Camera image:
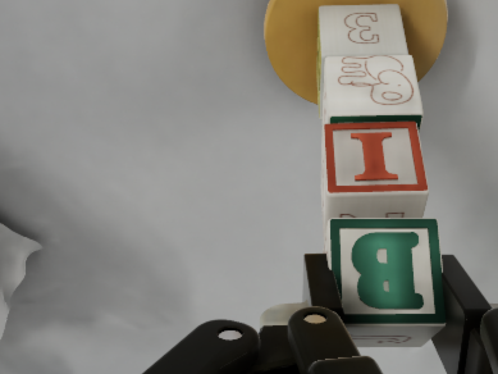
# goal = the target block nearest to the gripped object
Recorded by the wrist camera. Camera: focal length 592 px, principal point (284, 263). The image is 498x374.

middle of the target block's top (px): (373, 225)
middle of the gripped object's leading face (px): (375, 236)
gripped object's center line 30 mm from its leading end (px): (380, 337)
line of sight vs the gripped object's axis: 68.9°
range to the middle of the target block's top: 18.6 cm
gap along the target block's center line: 8.2 mm
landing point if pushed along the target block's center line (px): (373, 215)
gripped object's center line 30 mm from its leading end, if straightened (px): (385, 327)

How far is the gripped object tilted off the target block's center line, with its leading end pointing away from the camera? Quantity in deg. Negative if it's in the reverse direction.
-15.2

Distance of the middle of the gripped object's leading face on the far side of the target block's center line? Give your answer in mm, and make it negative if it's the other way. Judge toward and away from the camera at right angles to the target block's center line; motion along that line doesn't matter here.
-5.1

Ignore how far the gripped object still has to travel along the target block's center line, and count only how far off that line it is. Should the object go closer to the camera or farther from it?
Farther

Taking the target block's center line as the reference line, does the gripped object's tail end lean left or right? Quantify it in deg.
left, 3.0°

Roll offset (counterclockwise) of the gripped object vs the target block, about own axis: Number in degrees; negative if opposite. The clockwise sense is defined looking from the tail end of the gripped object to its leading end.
-1.7
